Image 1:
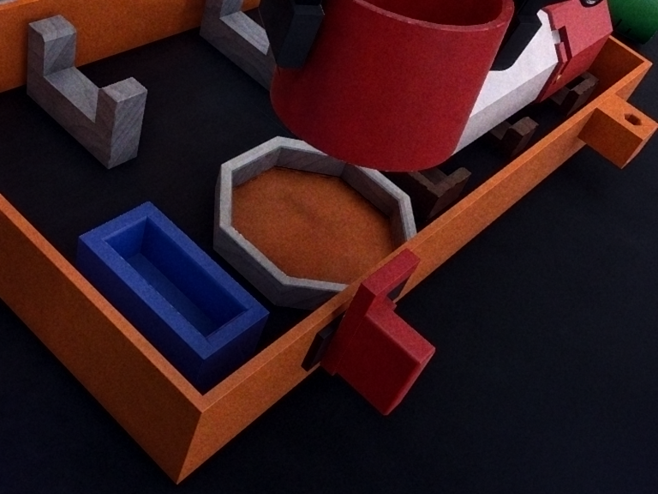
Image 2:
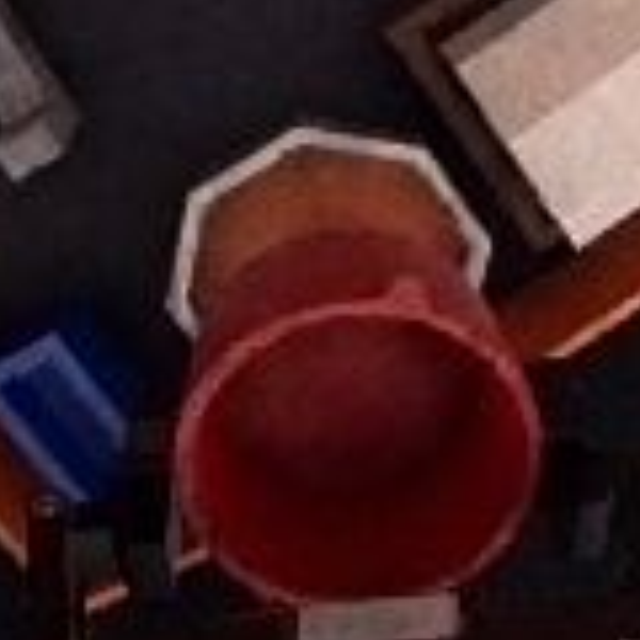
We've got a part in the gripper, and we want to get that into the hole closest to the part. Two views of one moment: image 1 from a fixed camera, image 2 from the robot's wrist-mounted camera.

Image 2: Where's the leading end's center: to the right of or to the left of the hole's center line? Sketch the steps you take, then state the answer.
Leading end at (346, 368), hole at (329, 279)
Gap along the axis ≈ 41.7 mm
Pushed straight in, it lands at (332, 281)
Its miss has a component of 2.9 px right
Scale that way ≈ 4.66 px/mm
Offset = 2.9 / 4.66 = 0.6 mm
So: right
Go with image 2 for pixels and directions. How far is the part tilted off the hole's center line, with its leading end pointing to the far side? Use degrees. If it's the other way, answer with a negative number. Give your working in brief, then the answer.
Leading end at (346, 368)
30 mm back along its center line: (354, 434)
If it were straight, that would be at (359, 450)
The difference has a component of 15.4 px to the near side
At about 5.03 px/mm, that's 15.4 / 5.03 = 3.1 mm
Its tail end leans asin(3.1 / 30) = 6° that way, so its leading end points to the far side
So: 6
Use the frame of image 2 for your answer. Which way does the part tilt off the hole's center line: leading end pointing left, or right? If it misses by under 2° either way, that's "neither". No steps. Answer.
neither
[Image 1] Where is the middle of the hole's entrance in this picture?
(321, 209)
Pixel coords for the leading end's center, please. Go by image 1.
(365, 111)
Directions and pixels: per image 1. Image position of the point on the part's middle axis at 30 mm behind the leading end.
(395, 16)
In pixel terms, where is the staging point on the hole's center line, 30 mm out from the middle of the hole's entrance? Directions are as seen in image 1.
(350, 141)
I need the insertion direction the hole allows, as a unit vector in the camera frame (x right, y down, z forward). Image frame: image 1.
[-0.29, 0.65, 0.70]
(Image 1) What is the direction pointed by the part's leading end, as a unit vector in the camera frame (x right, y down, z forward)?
[-0.24, 0.72, 0.65]
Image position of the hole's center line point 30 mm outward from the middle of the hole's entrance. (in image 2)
(338, 339)
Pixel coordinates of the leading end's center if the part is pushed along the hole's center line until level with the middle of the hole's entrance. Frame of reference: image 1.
(324, 211)
